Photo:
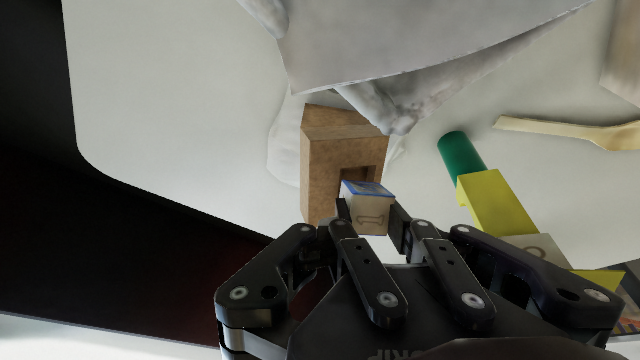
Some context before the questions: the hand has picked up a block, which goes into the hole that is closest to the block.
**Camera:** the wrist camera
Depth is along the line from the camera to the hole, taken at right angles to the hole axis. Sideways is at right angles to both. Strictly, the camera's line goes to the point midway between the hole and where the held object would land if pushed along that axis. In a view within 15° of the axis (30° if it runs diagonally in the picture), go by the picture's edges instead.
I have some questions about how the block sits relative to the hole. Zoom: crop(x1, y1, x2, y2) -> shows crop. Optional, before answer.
crop(290, 130, 390, 230)
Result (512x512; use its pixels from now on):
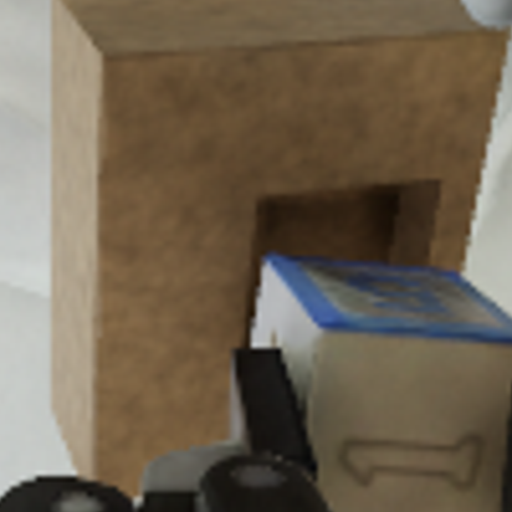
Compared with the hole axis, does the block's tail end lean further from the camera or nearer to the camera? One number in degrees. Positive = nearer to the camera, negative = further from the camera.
16
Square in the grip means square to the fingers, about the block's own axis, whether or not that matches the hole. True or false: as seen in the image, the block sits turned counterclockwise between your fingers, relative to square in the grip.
False
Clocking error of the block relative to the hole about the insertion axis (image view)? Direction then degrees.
CW 8 deg
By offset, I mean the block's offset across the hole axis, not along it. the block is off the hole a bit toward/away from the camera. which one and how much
away, 2.0 mm
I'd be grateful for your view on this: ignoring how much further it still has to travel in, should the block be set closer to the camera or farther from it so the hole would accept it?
closer
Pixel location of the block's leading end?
(344,354)
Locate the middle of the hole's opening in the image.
(340,275)
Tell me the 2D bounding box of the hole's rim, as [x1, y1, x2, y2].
[240, 178, 443, 369]
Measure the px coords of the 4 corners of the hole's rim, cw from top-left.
(257,197), (443,178), (413,344), (240,369)
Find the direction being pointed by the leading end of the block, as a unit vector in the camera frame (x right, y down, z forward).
[-0.14, -0.29, 0.95]
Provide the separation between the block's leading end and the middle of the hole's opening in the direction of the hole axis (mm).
12.6
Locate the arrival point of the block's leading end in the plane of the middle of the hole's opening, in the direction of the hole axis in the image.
(310,310)
